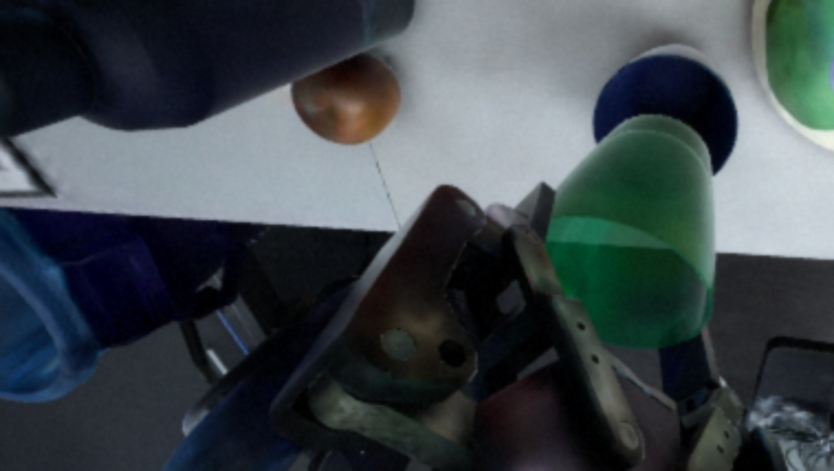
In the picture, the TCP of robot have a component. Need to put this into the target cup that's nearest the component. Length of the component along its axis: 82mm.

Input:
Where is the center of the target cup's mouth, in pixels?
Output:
(663, 129)

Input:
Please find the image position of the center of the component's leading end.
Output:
(657, 159)

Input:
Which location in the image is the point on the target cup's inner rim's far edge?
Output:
(648, 189)

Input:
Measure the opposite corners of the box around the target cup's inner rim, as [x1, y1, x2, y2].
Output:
[595, 57, 735, 191]

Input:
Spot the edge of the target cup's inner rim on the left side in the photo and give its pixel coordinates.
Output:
(596, 112)

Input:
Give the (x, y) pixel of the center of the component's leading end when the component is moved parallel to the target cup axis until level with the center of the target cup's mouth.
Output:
(665, 130)

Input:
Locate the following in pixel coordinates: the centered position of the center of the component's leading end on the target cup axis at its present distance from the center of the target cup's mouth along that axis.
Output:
(656, 159)

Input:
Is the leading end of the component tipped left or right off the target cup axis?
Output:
right

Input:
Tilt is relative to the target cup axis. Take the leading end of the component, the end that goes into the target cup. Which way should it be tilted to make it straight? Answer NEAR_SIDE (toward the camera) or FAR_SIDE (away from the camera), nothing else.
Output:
FAR_SIDE
